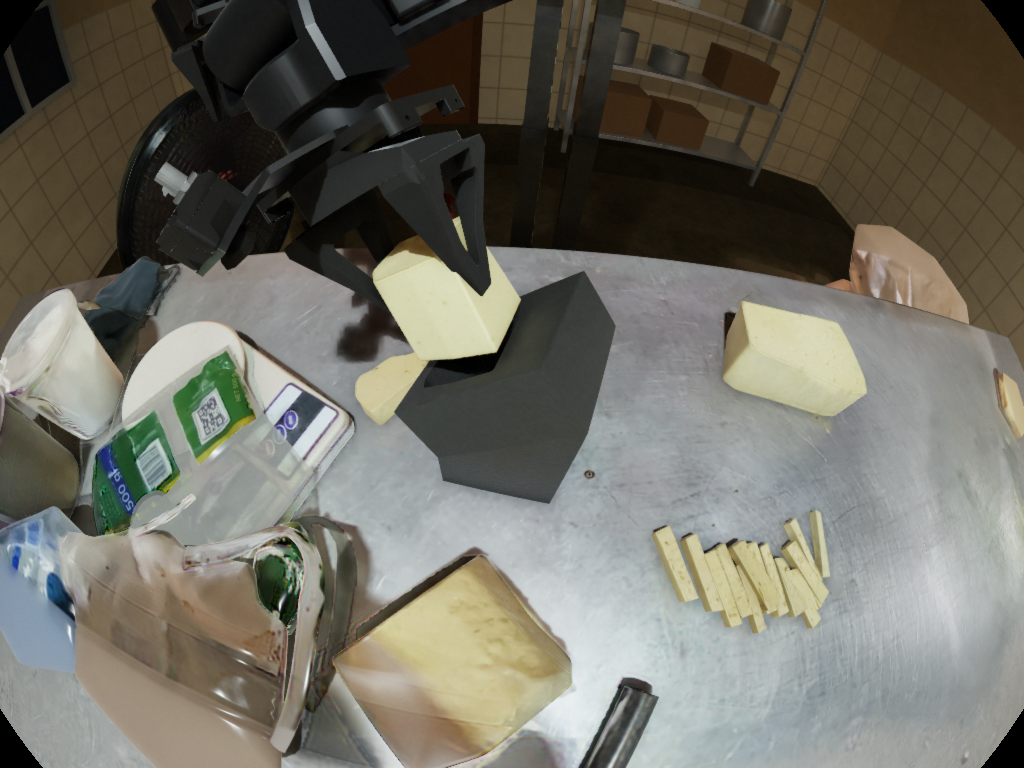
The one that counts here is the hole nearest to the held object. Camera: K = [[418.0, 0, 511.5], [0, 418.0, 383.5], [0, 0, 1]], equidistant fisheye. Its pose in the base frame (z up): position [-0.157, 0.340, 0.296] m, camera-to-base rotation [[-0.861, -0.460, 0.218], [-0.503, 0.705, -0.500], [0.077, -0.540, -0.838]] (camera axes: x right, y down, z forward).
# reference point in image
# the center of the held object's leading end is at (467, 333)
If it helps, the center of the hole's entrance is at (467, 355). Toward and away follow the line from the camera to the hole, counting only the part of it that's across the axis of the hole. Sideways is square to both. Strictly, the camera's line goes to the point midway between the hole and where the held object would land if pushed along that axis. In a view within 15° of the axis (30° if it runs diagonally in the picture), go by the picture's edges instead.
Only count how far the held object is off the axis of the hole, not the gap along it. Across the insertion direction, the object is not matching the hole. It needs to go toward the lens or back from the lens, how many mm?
Toward the lens, 3 mm.
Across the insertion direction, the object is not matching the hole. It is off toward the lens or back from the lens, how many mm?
Back from the lens, 3 mm.
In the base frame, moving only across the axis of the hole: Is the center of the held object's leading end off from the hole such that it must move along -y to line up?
no
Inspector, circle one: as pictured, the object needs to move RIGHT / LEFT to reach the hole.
Left
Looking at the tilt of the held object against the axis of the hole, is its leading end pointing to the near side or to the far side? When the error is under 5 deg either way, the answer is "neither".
far side
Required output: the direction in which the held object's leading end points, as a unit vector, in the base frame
[-0.57, 0.02, -0.82]
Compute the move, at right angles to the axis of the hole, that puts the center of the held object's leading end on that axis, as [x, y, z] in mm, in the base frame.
[0.8, 8.1, -0.7]
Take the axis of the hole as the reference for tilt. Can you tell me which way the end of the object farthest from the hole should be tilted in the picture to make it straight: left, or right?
Left
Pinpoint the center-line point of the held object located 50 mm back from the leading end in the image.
(424, 261)
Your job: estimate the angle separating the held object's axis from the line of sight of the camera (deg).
66 deg
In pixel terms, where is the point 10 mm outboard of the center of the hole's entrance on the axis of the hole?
(457, 342)
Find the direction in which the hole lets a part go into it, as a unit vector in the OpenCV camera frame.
[0.54, 0.71, 0.45]
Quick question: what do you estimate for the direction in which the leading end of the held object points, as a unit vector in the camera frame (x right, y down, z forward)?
[0.42, 0.72, 0.55]
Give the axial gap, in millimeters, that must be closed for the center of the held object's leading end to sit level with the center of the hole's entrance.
9 mm
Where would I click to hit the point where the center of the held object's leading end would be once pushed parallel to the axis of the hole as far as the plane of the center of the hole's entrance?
(476, 345)
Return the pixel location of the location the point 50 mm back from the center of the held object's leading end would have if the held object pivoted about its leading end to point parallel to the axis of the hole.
(414, 265)
